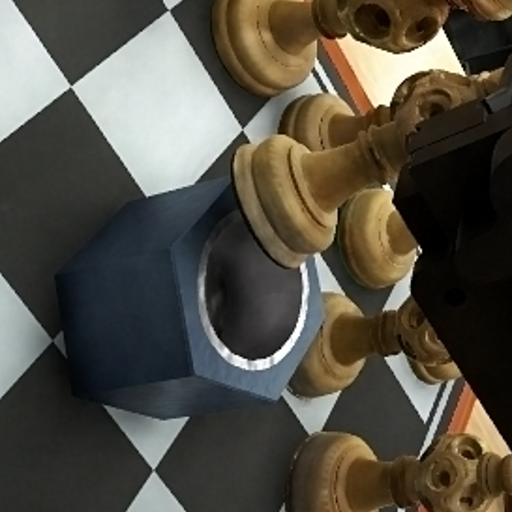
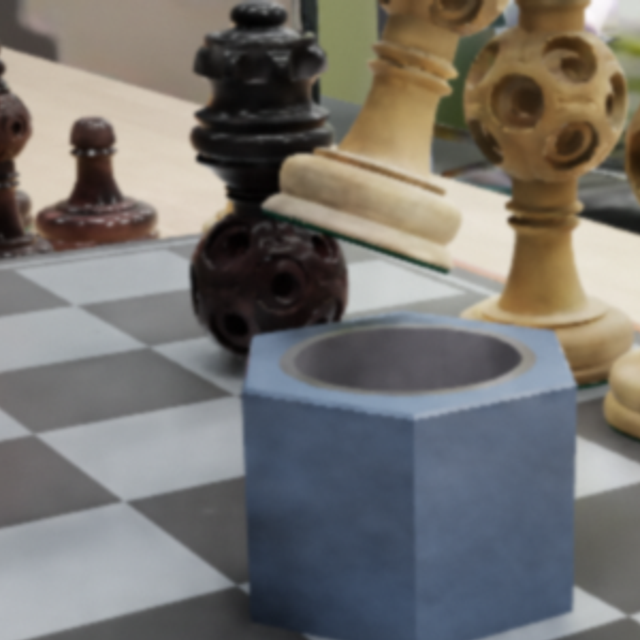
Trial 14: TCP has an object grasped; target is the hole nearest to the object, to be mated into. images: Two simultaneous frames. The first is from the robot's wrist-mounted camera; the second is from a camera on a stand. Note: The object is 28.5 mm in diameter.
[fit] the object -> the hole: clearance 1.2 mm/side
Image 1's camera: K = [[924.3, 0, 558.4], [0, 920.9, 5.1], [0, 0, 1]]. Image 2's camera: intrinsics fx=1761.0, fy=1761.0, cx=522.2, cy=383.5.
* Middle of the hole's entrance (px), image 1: (256, 286)
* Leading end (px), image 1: (266, 207)
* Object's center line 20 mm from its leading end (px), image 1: (351, 166)
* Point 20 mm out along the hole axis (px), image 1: (330, 270)
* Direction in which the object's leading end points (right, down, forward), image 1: [-0.90, 0.44, -0.02]
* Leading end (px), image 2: (355, 244)
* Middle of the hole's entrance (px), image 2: (407, 357)
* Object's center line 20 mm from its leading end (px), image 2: (398, 111)
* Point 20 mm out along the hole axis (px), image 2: (405, 214)
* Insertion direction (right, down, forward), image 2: [-0.01, 0.95, 0.30]
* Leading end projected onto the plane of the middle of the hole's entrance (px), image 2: (356, 326)
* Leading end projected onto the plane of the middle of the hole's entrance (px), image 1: (221, 218)
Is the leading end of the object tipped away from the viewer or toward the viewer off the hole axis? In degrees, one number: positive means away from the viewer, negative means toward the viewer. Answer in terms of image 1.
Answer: -19
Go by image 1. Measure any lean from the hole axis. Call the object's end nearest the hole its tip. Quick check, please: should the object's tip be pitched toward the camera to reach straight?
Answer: No
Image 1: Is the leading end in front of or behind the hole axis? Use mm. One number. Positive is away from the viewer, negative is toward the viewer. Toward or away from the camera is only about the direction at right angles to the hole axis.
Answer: -8
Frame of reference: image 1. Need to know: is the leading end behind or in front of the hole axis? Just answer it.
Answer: In front
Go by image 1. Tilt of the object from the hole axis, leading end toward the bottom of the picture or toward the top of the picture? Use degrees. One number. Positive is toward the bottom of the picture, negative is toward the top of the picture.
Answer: 13
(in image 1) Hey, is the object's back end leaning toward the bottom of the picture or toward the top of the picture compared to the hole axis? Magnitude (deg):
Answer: 13° up
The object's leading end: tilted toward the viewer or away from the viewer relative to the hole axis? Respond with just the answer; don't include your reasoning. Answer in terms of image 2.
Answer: Toward
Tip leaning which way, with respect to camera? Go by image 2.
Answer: Toward the camera.
